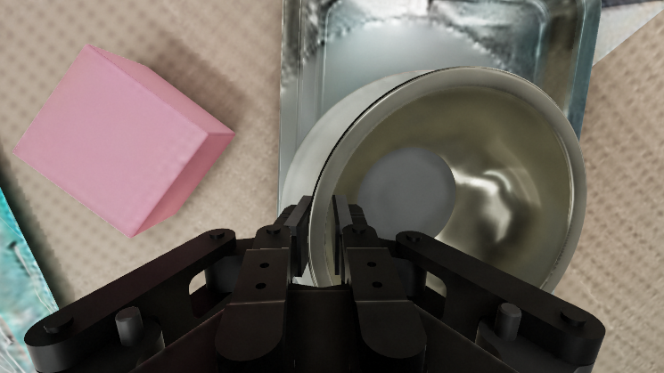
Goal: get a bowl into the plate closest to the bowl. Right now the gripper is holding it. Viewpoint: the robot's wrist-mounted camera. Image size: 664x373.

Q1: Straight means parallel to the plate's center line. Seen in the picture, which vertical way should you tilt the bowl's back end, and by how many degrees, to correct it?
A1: Up, 3°

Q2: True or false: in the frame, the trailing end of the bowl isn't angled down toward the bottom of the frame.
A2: False

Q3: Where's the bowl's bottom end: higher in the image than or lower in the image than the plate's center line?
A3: higher

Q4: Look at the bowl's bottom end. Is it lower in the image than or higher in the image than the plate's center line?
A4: higher

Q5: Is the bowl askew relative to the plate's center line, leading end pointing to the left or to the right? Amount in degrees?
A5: left, 11°

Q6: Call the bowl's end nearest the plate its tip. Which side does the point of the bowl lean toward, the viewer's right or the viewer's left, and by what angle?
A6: The viewer's left, 11°
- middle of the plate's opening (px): (423, 219)
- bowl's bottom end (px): (407, 199)
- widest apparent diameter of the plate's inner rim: 274 px
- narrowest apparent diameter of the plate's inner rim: 257 px
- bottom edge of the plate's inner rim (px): (417, 342)
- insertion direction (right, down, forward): [-0.03, -0.17, 0.98]
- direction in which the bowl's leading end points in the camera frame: [-0.22, -0.23, 0.95]
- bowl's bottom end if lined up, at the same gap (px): (430, 225)
